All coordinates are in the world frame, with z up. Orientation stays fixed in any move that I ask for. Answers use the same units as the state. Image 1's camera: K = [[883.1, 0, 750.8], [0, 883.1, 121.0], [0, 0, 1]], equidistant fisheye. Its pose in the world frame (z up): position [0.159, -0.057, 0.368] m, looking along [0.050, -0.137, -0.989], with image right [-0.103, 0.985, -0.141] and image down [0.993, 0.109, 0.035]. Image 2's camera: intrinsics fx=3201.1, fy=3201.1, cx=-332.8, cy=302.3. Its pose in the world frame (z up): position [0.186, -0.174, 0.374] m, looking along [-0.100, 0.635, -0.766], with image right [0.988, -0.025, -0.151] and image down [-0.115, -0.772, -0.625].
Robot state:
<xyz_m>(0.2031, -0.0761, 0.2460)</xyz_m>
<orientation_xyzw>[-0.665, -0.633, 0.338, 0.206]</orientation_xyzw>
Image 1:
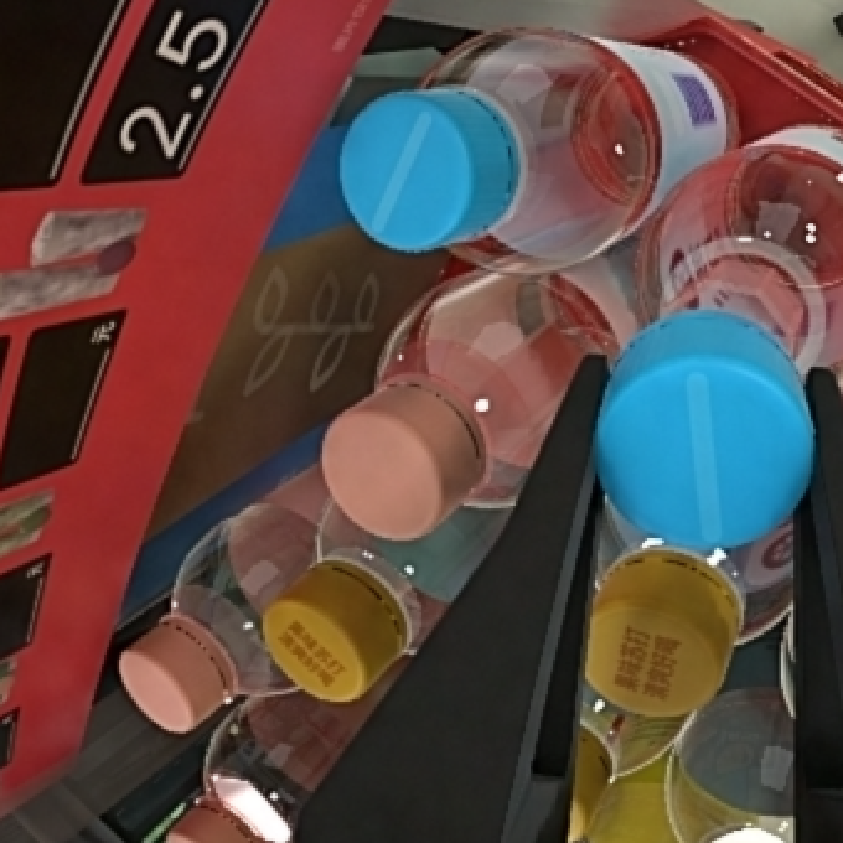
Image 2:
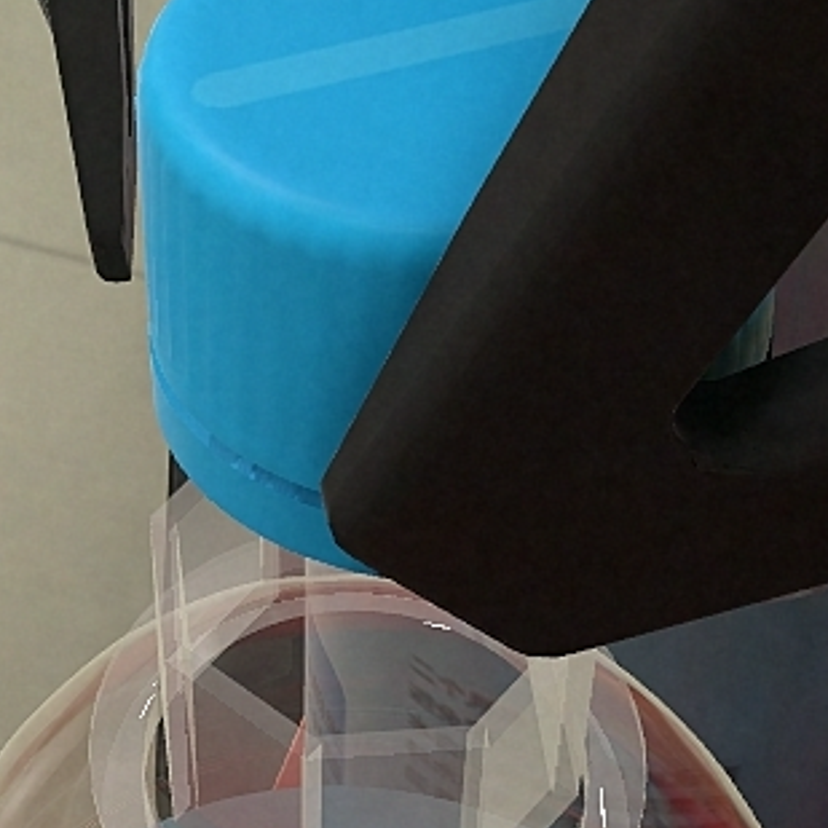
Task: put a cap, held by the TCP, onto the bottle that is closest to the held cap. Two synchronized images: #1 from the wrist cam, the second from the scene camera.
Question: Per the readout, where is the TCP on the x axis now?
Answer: 0.2031 m
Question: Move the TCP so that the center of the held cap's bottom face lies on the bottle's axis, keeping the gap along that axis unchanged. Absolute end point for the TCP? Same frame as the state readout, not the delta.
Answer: (0.1991, -0.0764, 0.2460)
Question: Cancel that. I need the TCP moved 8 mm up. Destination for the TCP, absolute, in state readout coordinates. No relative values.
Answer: (0.2031, -0.0761, 0.2540)
